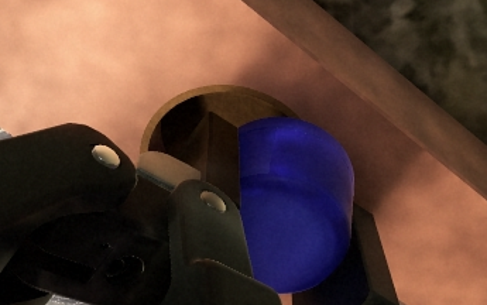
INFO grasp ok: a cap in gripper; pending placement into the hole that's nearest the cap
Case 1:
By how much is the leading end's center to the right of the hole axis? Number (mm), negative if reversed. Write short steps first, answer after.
Leading end at [282, 177], hole at [229, 165]
Gap along the axis ≈ 0.6 mm
Pushed straight in, it lands at [282, 175]
Its miss has a component of 54.2 px to the right
Scale that way ≈ 4.61 px/mm
Offset = 54.2 / 4.61 = 11.8 mm
=> 11.8
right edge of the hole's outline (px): [311, 182]
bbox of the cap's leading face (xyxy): [211, 115, 354, 234]
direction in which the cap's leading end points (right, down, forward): [0.10, -0.45, 0.89]
